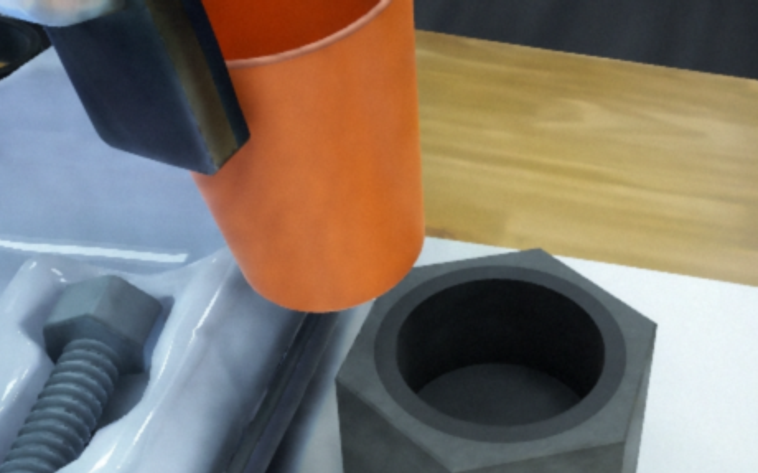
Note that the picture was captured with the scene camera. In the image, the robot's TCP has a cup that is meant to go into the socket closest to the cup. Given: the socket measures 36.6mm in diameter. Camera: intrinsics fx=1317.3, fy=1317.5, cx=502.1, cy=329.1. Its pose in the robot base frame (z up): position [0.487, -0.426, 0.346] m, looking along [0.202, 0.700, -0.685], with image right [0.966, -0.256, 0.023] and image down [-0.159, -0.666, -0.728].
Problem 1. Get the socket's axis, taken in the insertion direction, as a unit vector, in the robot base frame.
[0.00, 0.00, -1.00]
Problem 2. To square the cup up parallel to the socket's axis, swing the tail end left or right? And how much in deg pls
right, 7.0 degrees
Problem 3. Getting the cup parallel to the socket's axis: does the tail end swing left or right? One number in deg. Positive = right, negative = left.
7.0
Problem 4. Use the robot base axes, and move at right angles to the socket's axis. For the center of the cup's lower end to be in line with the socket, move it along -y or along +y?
-y
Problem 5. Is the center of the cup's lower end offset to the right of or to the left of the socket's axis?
left
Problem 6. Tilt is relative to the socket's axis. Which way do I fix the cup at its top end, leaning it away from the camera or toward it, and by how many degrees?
Away from the camera, 4.9°
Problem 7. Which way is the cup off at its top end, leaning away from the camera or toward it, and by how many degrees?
Toward the camera, 4.9°
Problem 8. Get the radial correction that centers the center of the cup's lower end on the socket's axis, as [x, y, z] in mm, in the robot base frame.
[26.7, -5.3, 0.0]
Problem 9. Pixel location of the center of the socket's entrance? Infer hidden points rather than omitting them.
(500, 348)
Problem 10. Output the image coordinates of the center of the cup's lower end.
(333, 246)
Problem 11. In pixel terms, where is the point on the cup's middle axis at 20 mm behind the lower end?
(307, 151)
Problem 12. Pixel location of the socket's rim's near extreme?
(507, 426)
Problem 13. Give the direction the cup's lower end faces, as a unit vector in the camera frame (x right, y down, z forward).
[0.09, 0.66, 0.75]
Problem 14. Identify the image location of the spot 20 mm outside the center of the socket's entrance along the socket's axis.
(503, 259)
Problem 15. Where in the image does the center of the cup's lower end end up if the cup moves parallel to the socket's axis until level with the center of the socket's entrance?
(342, 352)
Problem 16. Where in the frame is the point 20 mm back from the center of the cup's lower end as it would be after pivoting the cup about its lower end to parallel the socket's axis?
(324, 142)
